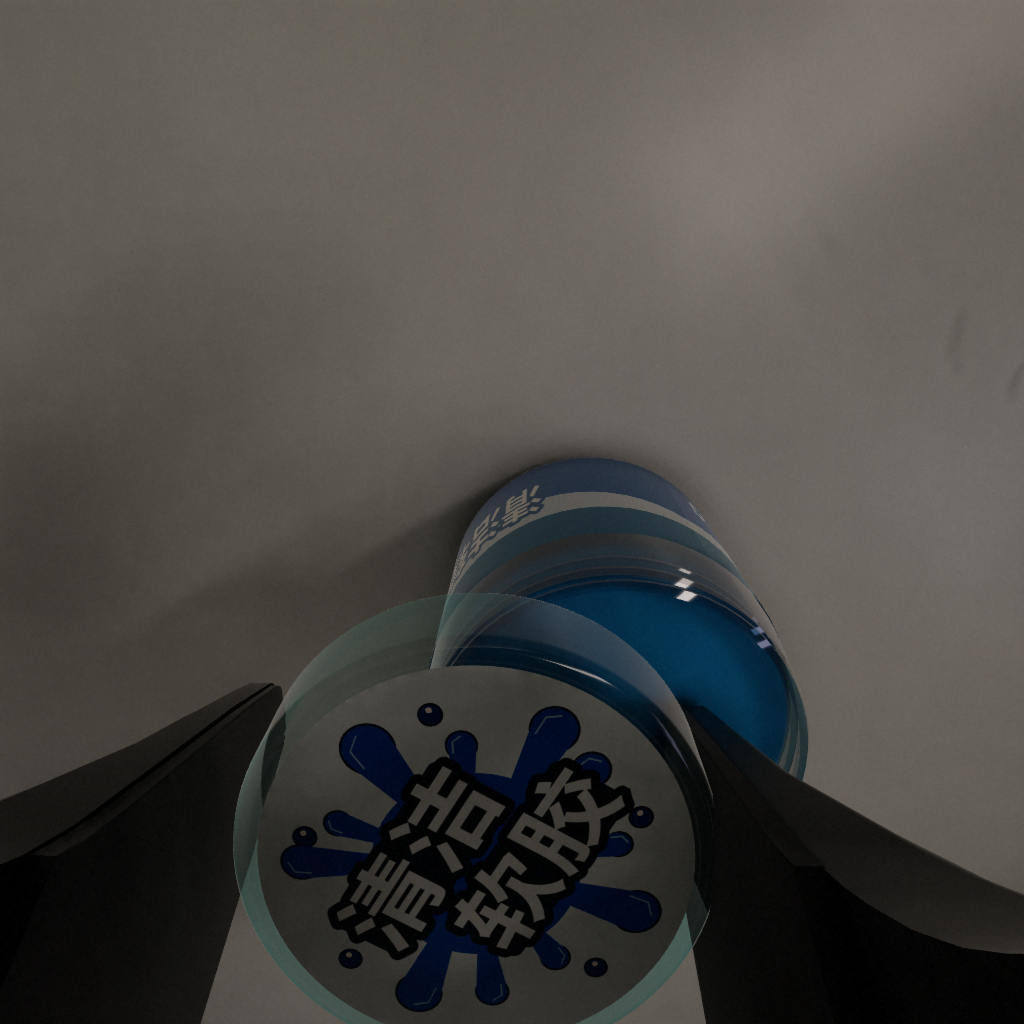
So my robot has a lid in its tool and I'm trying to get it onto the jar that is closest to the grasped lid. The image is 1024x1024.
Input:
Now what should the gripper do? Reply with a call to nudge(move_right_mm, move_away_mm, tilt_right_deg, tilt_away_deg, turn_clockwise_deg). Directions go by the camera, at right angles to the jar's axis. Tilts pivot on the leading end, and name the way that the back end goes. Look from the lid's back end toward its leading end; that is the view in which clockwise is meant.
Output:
nudge(21.3, 2.7, -1, 3, 0)
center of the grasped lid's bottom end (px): (481, 797)
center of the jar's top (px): (615, 758)
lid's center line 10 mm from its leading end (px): (478, 839)
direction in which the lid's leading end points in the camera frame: [0.01, -0.26, 0.97]
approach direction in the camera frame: [0.02, -0.32, 0.95]
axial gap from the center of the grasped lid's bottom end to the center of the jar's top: 12.5 mm
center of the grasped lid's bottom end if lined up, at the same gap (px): (623, 807)
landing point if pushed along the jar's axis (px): (484, 749)
